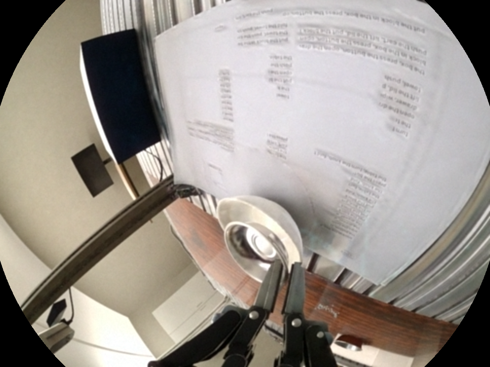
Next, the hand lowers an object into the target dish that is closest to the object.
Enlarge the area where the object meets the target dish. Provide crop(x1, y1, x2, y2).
crop(130, 87, 410, 367)
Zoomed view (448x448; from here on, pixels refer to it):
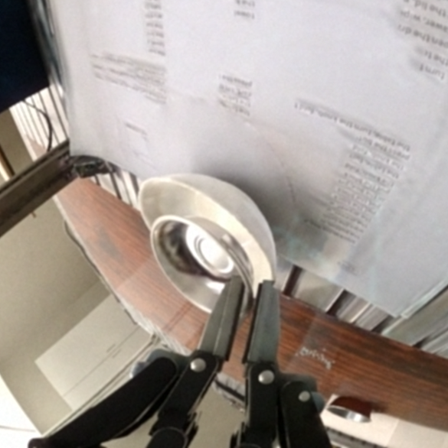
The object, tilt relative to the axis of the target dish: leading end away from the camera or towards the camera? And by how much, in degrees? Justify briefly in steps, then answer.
Leading end at [215, 254]
10 mm back along its center line: [202, 265]
If it were straight, that would be at [203, 268]
The difference has a component of 1.0 px towards the camera
At about 0.74 px/mm, that's 1.0 / 0.74 = 1.4 mm
Its tail end leans asin(1.4 / 10) = 8° that way, so its leading end points away from the camera
Answer: Away, 8°
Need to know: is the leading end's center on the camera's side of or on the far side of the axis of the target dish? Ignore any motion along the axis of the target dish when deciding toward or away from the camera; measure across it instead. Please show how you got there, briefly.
Leading end at [215, 254], target dish at [198, 245]
Gap along the axis ≈ 7.7 mm
Pushed straight in, it lands at [223, 244]
Its miss has a component of 16.7 px towards the camera
Scale that way ≈ 0.78 px/mm
Offset = 16.7 / 0.78 = 21.4 mm
Answer: Camera's side
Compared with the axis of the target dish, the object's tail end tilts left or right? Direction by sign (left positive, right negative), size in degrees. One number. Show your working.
Leading end at [215, 254]
10 mm back along its center line: [202, 265]
If it were straight, that would be at [203, 268]
The difference has a component of 2.2 px left
At about 1.99 px/mm, that's 2.2 / 1.99 = 1.1 mm
Its tail end leans asin(1.1 / 10) = 6° that way, so its leading end points right
Answer: 6
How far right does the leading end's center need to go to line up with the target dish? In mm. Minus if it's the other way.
-10.3
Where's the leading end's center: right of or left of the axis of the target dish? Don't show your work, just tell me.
Right
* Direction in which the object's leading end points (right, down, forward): [0.68, -0.37, 0.64]
